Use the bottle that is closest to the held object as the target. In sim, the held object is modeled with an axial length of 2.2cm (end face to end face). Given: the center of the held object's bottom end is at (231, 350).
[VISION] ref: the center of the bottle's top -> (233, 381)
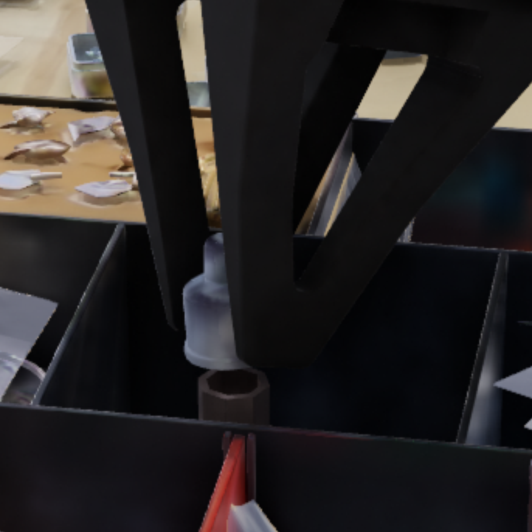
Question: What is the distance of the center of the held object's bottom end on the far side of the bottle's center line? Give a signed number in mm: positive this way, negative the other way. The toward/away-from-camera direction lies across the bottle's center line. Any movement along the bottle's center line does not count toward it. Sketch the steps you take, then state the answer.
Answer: Leading end at (231, 350), bottle at (233, 381)
Gap along the axis ≈ 4.2 mm
Pushed straight on, it lands at (231, 371)
Its miss has a component of 10.7 px farther from the camera
Scale that way ≈ 2.74 px/mm
Offset = 10.7 / 2.74 = 3.9 mm
Answer: 3.9
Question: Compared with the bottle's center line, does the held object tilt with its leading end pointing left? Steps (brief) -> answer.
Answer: Leading end at (231, 350)
10 mm back along its center line: (227, 299)
If it were straight, that would be at (231, 300)
The difference has a component of 3.6 px left
At about 5.68 px/mm, that's 3.6 / 5.68 = 0.6 mm
Its back end leans asin(0.6 / 10) = 3° that way, so its leading end points right
Answer: No
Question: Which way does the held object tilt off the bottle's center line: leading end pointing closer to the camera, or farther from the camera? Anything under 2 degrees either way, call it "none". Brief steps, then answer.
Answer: If it were straight, the held object would be seen about 61° from end-on
It's seen about 65° from end-on
Its back end leans 65 - 61 = 4° farther from the camera, so its leading end points closer to the camera
Answer: Closer
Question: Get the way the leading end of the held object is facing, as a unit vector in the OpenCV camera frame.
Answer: [0.09, 0.92, 0.39]
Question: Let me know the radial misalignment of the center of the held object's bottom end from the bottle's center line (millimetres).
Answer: 3.9
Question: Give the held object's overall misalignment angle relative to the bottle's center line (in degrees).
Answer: 5
